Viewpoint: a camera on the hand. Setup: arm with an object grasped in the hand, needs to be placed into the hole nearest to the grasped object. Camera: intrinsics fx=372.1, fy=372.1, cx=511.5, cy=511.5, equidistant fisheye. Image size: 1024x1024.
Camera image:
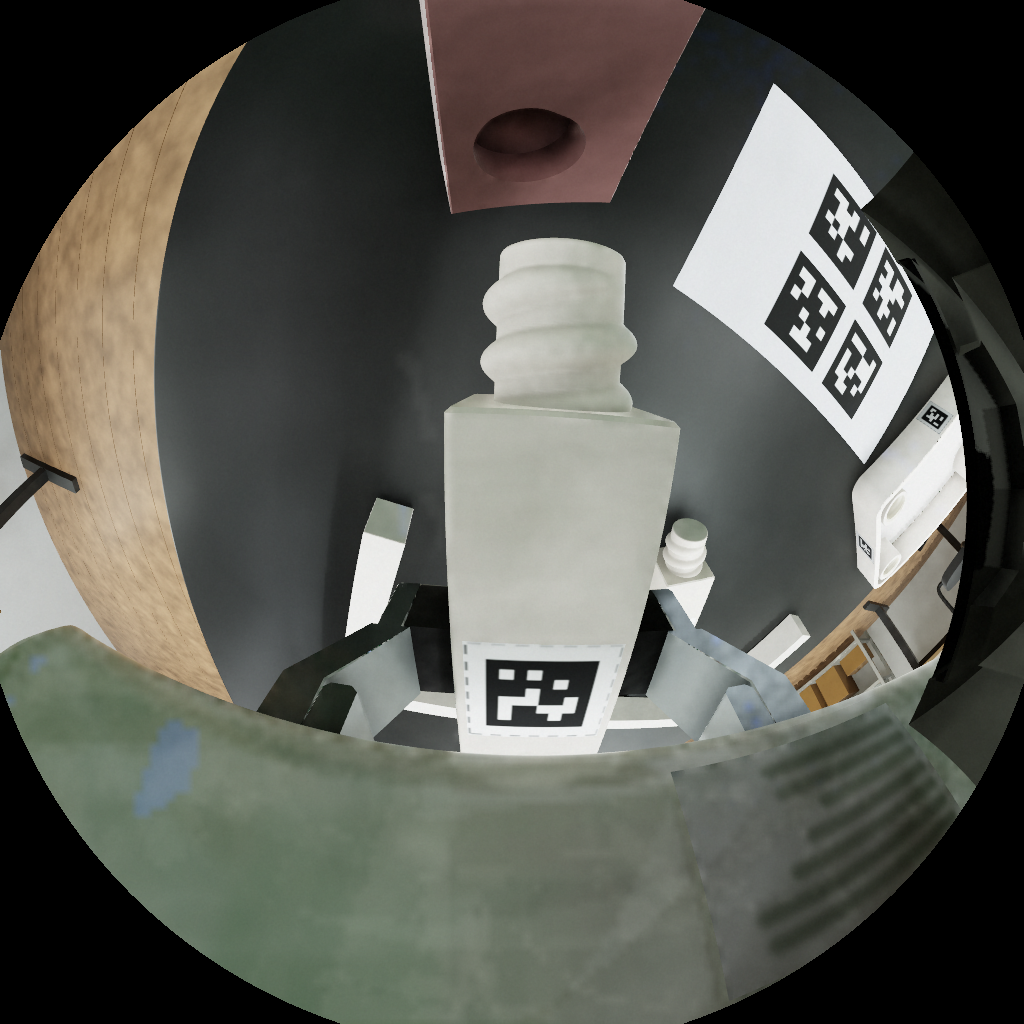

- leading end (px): (562, 257)
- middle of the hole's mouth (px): (531, 146)
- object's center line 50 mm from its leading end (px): (545, 539)
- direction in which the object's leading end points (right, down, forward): [0.04, -0.93, -0.36]
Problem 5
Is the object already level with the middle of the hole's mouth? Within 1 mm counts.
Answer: no
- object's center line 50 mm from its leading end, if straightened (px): (628, 560)
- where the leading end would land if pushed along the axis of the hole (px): (515, 123)
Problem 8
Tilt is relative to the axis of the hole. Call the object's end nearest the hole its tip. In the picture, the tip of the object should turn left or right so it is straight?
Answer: left
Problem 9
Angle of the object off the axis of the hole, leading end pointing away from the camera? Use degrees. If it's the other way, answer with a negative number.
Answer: -12
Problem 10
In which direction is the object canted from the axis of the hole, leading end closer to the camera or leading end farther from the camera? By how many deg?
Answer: closer, 12 deg
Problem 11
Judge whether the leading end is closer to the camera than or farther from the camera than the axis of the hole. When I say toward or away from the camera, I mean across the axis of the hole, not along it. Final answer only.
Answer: closer
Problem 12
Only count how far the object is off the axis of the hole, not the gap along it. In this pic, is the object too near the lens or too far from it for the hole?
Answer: Too near
